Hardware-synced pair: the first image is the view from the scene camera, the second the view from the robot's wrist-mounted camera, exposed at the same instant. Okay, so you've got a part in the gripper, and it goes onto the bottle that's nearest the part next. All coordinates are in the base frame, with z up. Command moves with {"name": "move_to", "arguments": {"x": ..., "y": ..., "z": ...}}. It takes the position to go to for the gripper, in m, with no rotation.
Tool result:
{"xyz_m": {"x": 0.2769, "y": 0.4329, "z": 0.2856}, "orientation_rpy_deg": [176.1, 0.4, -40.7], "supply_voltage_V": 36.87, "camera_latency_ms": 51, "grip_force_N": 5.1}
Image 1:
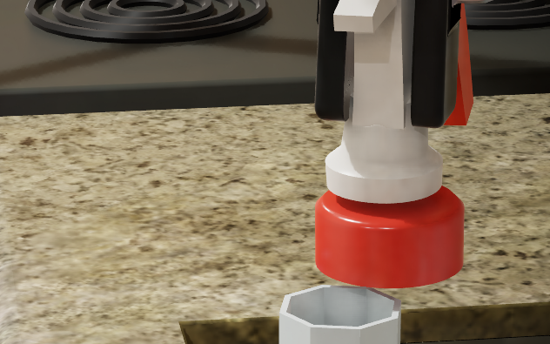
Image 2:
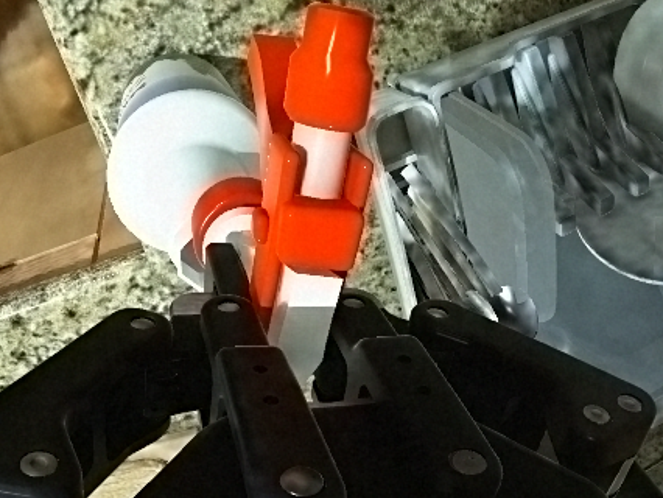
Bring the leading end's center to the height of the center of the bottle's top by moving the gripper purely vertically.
{"name": "move_to", "arguments": {"x": 0.2769, "y": 0.4329, "z": 0.2805}}
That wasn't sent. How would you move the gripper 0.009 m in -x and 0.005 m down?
{"name": "move_to", "arguments": {"x": 0.2679, "y": 0.4329, "z": 0.2806}}
